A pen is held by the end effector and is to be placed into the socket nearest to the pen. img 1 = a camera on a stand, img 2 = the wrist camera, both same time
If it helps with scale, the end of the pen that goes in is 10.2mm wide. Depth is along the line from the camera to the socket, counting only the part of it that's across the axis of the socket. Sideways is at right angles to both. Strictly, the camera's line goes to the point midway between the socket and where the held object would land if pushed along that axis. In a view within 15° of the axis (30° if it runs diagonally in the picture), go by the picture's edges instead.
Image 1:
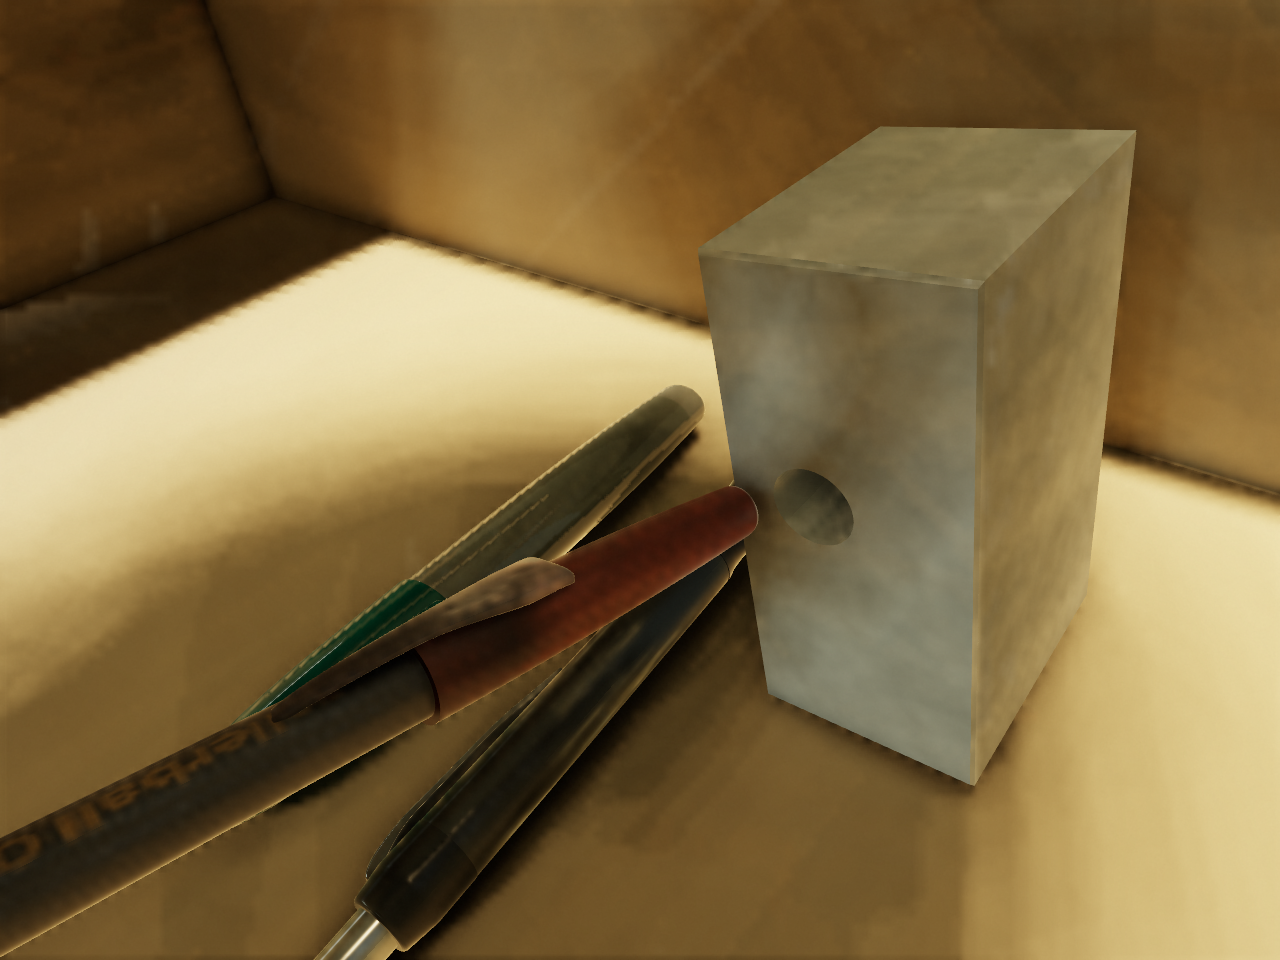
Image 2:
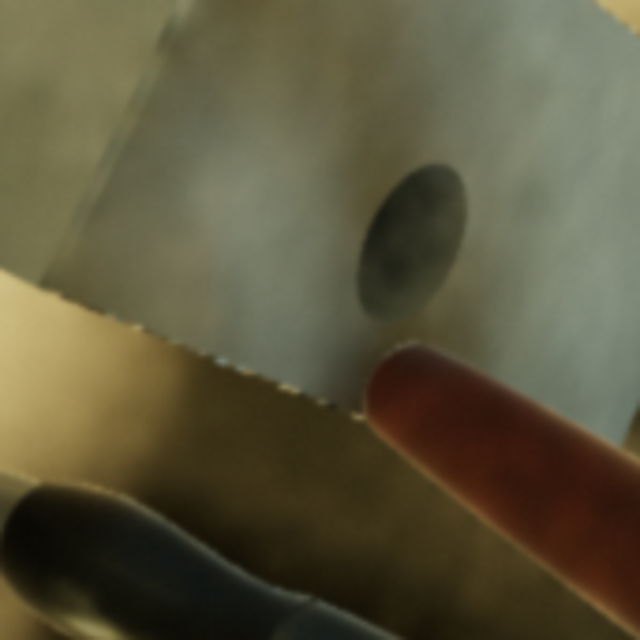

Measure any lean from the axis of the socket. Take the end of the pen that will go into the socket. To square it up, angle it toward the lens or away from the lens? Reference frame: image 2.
Toward the lens

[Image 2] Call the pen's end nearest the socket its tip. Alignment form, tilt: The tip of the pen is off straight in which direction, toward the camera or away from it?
The tip is off straight by 13° away from the camera.

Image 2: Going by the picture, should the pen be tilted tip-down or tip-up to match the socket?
tip-down

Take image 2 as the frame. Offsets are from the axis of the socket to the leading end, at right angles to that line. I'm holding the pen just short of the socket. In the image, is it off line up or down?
down

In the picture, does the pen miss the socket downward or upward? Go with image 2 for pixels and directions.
It misses downward in the picture.

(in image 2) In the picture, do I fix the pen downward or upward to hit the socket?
Fix it upward in the picture.
